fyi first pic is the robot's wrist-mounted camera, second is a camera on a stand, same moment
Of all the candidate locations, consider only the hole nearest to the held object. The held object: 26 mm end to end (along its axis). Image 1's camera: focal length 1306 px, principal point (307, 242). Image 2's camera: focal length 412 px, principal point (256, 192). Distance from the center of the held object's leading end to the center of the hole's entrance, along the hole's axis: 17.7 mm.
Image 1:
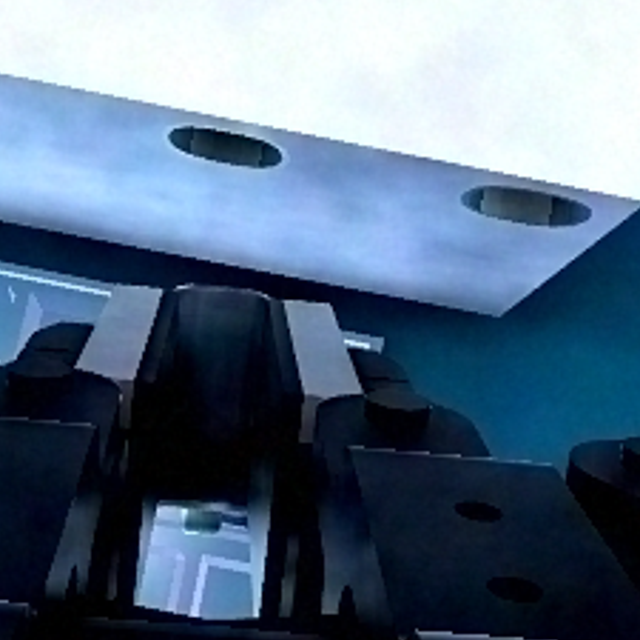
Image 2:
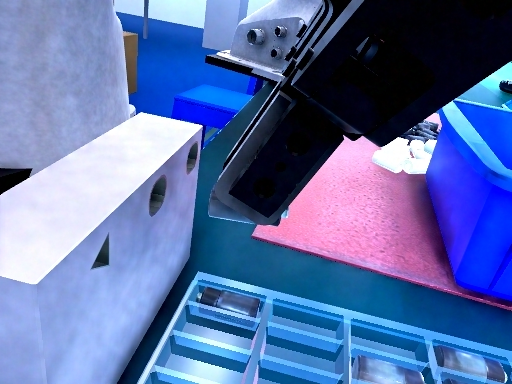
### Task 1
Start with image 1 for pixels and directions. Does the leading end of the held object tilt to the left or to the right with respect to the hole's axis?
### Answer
Left

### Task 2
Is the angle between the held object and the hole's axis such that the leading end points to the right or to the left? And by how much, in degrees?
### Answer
Left, 6°

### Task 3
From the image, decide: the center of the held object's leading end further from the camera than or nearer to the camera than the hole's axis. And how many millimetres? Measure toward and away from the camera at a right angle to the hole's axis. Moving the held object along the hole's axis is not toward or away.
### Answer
Nearer, 1.6 mm

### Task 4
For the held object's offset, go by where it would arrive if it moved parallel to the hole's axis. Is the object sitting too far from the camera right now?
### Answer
No
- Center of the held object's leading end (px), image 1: (221, 295)
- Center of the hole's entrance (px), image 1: (225, 148)
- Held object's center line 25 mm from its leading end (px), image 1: (200, 520)
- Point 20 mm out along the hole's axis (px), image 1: (192, 312)
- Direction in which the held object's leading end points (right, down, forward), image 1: [0.07, -0.96, 0.26]
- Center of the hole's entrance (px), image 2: (158, 195)
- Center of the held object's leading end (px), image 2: (211, 199)
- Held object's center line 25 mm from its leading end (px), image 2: (284, 211)
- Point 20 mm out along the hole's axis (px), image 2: (215, 208)
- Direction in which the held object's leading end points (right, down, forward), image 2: [-0.99, -0.16, 0.02]
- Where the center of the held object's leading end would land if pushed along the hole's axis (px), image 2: (161, 187)
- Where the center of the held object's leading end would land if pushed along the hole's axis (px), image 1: (250, 148)

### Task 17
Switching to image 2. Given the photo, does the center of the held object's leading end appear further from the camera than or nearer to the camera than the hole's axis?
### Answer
Further

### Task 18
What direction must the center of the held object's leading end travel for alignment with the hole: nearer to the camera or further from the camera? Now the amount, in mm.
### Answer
Nearer, 1.7 mm
